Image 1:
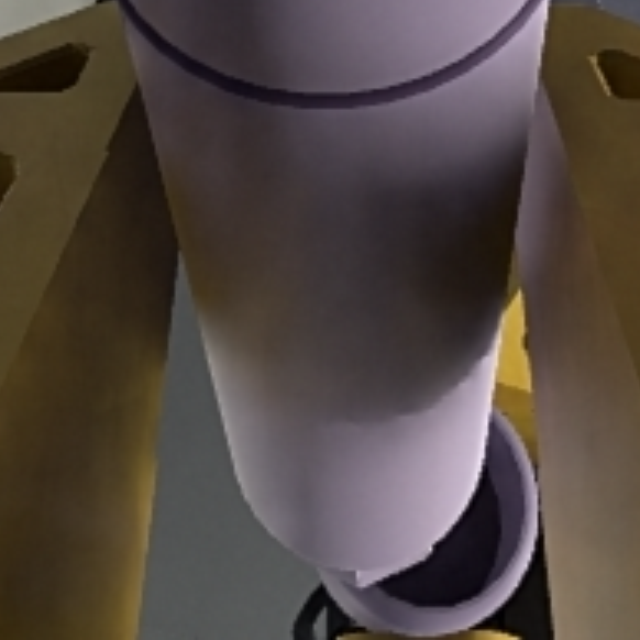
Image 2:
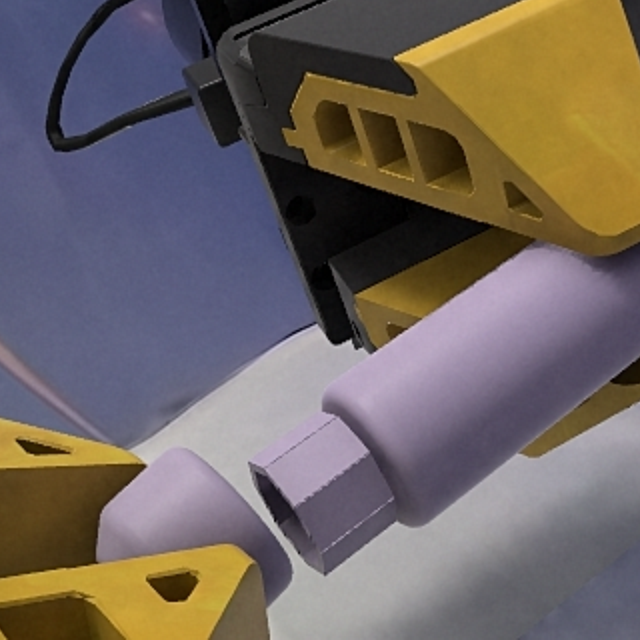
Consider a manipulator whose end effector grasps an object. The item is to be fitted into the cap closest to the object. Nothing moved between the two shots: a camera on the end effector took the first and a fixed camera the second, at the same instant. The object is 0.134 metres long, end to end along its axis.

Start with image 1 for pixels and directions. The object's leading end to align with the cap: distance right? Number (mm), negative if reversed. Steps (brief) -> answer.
Leading end at (360, 482), cap at (428, 494)
Gap along the axis ≈ 4.3 mm
Pushed straight in, it lands at (354, 491)
Its miss has a component of 73.8 px left
Scale that way ≈ 10.55 px/mm
Offset = 73.8 / 10.55 = 7.0 mm
=> 7.0
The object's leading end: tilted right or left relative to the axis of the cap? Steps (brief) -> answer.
Leading end at (360, 482)
50 mm back along its center line: (348, 251)
If it were straight, that would be at (446, 328)
The difference has a component of 94.1 px left
At about 15.11 px/mm, that's 94.1 / 15.11 = 6.2 mm
Its rear end leans asin(6.2 / 50) = 7° that way, so its leading end points right
=> Right
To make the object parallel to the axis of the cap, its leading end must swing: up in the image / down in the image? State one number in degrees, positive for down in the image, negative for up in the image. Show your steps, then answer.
Leading end at (360, 482)
50 mm back along its center line: (348, 251)
If it were straight, that would be at (446, 328)
The difference has a component of 77.2 px up in the image
At about 15.85 px/mm, that's 77.2 / 15.85 = 4.9 mm
Its rear end leans asin(4.9 / 50) = 6° that way, so its leading end points down in the image
=> -6
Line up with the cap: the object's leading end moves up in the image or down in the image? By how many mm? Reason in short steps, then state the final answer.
Leading end at (360, 482), cap at (428, 494)
Gap along the axis ≈ 4.3 mm
Pushed straight in, it lands at (354, 491)
Its miss has a component of 1.5 px up in the image
Scale that way ≈ 12.01 px/mm
Offset = 1.5 / 12.01 = 0.1 mm
=> 0.1 mm down
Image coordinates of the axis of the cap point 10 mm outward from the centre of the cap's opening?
(445, 472)
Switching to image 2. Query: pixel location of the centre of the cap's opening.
(236, 508)
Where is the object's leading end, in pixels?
(285, 517)
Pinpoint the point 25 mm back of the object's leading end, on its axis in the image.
(438, 405)
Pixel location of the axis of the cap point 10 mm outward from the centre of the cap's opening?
(295, 449)
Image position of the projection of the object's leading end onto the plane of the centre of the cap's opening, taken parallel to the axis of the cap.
(260, 543)
